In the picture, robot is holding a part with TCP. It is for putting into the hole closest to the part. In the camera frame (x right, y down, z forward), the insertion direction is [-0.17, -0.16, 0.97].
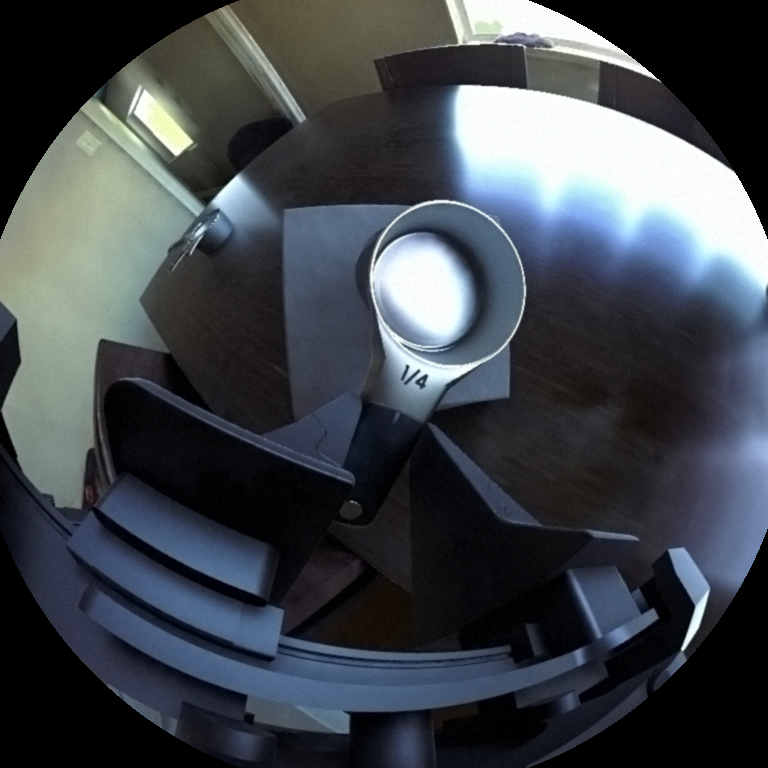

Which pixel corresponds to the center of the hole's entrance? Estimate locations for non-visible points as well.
(411, 274)
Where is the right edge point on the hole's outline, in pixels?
(462, 278)
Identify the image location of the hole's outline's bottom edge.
(411, 329)
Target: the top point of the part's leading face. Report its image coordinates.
(430, 228)
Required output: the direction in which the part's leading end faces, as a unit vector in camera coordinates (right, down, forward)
[-0.20, -0.22, 0.95]
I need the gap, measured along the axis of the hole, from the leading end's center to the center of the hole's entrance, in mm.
27.8
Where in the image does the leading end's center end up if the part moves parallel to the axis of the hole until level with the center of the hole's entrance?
(412, 298)
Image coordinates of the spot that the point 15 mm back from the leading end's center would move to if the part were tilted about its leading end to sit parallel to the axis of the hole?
(443, 282)
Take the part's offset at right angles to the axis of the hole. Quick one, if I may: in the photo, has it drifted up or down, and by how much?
Down, 12.6 mm
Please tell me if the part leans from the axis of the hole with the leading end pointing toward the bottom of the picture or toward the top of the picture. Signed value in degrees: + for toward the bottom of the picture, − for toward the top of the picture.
-4
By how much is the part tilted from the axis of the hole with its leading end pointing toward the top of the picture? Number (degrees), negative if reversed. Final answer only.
4
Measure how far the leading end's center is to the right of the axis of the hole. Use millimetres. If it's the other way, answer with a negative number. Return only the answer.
0.8
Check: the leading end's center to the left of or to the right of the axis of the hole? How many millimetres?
0.8 mm right
